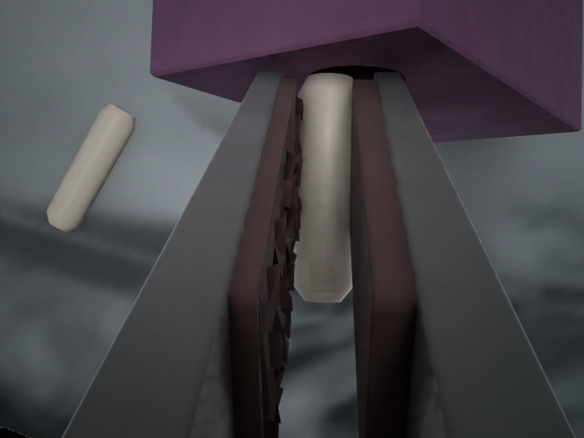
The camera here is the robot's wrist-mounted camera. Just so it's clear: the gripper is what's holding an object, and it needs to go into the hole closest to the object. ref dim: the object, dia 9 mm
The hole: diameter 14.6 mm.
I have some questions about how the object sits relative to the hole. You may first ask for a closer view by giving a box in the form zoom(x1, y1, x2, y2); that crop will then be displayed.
zoom(160, 0, 490, 330)
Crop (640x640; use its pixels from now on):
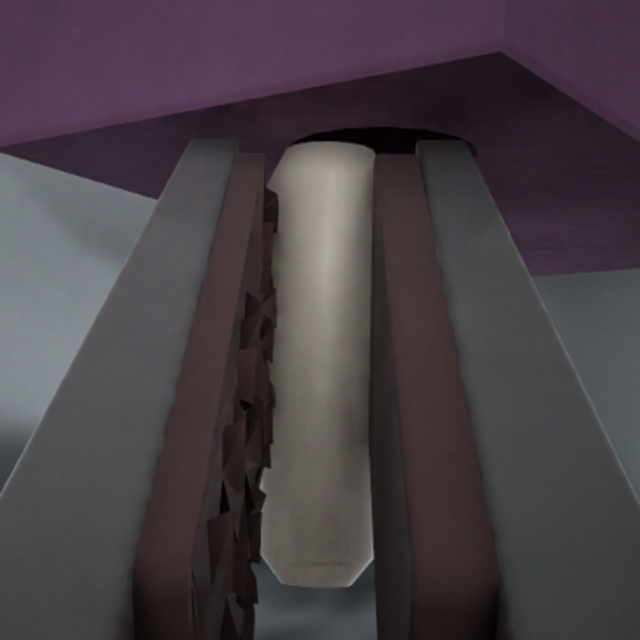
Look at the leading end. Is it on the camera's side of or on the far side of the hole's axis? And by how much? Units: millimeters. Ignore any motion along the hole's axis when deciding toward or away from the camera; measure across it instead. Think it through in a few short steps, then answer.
Leading end at (330, 146), hole at (381, 153)
Gap along the axis ≈ 0.4 mm
Pushed straight in, it lands at (330, 140)
Its miss has a component of 12.0 px towards the camera
Scale that way ≈ 3.48 px/mm
Offset = 12.0 / 3.48 = 3.4 mm
=> 3.4 mm to the camera's side
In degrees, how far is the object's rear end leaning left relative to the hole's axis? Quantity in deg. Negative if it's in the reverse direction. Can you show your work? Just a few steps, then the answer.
Leading end at (330, 146)
30 mm back along its center line: (316, 547)
If it were straight, that would be at (318, 547)
The difference has a component of 1.7 px left
At about 13.53 px/mm, that's 1.7 / 13.53 = 0.1 mm
Its rear end leans asin(0.1 / 30) = 0° that way
=> 0
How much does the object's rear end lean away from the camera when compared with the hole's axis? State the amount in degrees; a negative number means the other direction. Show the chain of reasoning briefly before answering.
If it were straight, the object would be seen about 75° from end-on
It's seen about 76° from end-on
Its rear end leans 76 - 75 = 1° away from the camera, so its leading end points towards the camera
=> +1
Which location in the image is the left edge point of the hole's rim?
(285, 152)
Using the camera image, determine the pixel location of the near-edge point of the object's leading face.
(329, 133)
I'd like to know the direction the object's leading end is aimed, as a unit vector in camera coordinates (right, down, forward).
[0.03, -1.00, 0.03]
